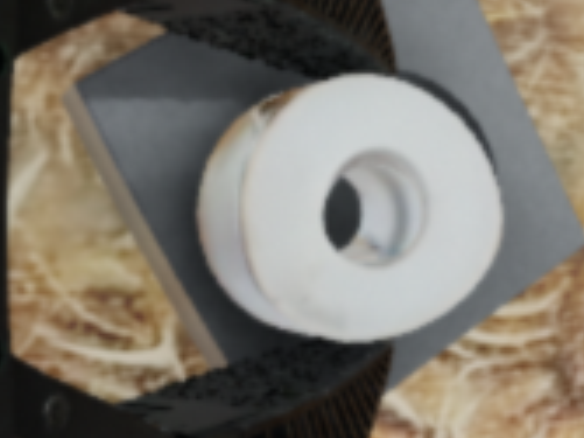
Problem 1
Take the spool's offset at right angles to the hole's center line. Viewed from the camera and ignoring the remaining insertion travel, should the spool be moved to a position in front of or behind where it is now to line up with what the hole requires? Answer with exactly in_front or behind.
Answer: behind
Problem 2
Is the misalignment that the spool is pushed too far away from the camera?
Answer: No
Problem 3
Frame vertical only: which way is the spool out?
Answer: Toward the bottom
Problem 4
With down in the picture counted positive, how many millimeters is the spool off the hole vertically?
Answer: 5.4 mm
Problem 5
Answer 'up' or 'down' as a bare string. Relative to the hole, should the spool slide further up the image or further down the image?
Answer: up
